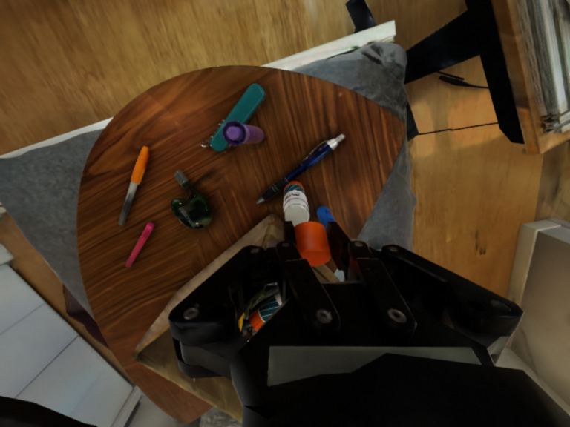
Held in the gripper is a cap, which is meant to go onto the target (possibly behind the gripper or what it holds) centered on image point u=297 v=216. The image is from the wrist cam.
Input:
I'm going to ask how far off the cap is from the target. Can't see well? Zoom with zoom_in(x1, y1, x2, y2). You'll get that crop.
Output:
zoom_in(250, 190, 350, 290)
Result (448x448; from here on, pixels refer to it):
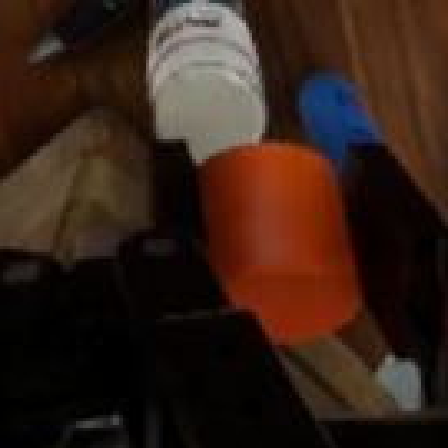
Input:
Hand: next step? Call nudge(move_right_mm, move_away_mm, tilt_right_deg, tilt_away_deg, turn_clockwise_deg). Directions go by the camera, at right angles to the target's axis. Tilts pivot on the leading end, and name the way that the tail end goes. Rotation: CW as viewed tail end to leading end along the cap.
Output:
nudge(-8.0, -2.3, 2, -30, 0)
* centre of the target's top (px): (210, 120)
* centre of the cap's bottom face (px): (260, 185)
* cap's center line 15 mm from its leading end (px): (269, 257)
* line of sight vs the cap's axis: 56 deg
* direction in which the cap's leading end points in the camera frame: [-0.03, -0.78, 0.63]
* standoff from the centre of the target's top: 29.2 mm
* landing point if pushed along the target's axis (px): (248, 125)
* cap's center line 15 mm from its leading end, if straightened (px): (268, 224)
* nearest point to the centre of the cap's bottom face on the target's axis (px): (215, 180)
